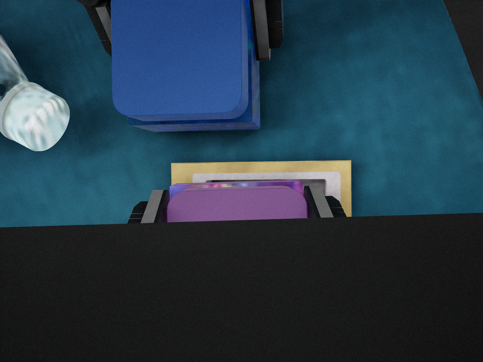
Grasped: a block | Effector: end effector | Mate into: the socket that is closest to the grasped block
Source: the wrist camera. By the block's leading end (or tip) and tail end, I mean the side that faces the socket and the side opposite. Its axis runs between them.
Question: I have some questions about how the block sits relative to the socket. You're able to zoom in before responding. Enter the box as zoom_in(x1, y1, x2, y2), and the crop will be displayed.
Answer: zoom_in(100, 62, 400, 362)
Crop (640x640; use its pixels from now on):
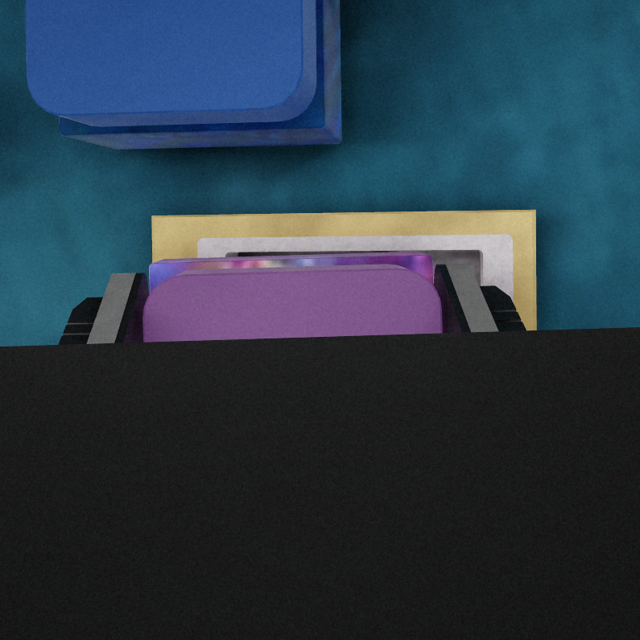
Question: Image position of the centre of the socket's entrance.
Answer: (352, 317)
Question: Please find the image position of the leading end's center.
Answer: (292, 320)
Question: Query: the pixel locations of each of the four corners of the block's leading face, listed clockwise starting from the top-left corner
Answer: (159, 259), (421, 251), (424, 382), (163, 390)
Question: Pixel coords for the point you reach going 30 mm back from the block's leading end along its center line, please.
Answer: (292, 335)
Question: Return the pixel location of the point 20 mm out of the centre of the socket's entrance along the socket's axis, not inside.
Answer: (344, 325)
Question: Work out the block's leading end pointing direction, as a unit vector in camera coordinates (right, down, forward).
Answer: [-0.01, -0.03, 1.00]
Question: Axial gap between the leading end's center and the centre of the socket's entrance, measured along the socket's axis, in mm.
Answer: Can't tell exactly when looking along the axis: about 0 to 18 mm. A look from the side would help.
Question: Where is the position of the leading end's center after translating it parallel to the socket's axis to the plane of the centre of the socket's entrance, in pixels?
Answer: (297, 318)
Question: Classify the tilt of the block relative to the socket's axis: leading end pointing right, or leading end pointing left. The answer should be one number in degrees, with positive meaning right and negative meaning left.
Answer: -9
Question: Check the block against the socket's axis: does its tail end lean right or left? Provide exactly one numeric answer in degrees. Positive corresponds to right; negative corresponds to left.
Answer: 9
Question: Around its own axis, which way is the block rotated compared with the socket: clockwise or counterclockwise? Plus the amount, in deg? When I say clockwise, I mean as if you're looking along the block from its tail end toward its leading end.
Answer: Counterclockwise, 1°
